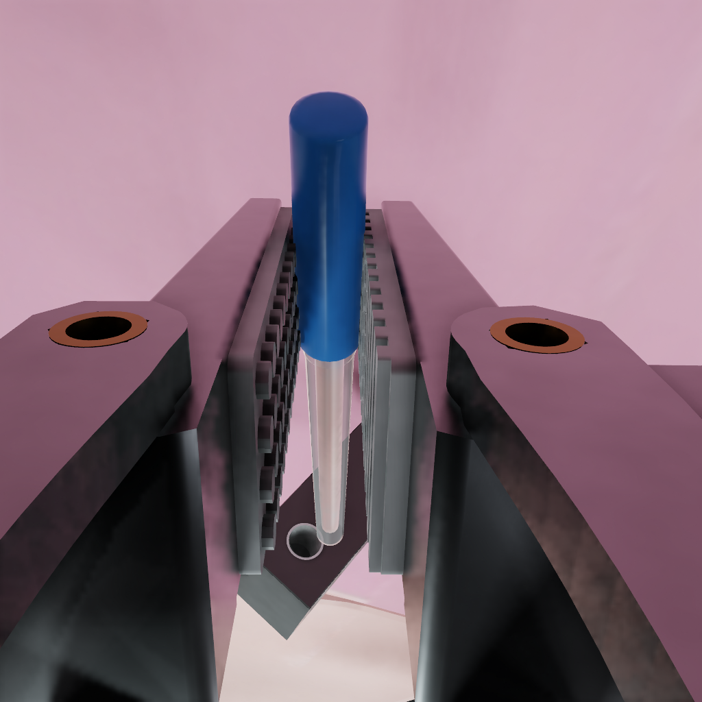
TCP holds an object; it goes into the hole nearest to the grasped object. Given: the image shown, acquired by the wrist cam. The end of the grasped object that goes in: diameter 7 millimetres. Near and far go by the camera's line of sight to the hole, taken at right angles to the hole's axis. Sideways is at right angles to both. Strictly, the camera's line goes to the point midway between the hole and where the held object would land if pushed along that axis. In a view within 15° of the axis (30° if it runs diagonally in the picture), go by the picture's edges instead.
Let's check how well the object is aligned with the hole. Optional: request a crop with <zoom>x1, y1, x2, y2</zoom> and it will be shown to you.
<zoom>230, 430, 460, 660</zoom>
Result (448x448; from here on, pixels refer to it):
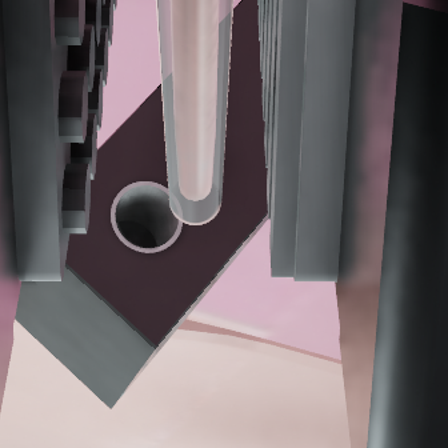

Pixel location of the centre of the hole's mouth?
(147, 216)

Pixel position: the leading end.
(195, 202)

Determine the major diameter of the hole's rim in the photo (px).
65 px

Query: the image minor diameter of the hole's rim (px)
61 px

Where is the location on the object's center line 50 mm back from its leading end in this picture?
(194, 18)

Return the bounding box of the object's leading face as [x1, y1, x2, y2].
[169, 177, 221, 228]

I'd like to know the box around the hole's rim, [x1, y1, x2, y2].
[115, 185, 178, 248]

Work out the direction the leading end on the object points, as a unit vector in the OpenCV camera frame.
[-0.02, 0.58, 0.81]

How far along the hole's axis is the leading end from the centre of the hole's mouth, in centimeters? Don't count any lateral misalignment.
3.21 cm

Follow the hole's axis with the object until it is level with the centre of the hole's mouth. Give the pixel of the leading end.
(146, 280)

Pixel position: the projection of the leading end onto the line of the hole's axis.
(194, 132)

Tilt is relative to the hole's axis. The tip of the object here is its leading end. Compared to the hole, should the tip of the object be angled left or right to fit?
Left.

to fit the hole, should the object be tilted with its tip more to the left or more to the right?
left

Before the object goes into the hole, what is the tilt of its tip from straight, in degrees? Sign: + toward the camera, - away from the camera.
-6°

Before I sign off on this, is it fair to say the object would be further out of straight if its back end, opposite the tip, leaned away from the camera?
No

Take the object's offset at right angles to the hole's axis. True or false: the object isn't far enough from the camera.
True

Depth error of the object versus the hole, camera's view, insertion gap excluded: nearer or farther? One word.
nearer
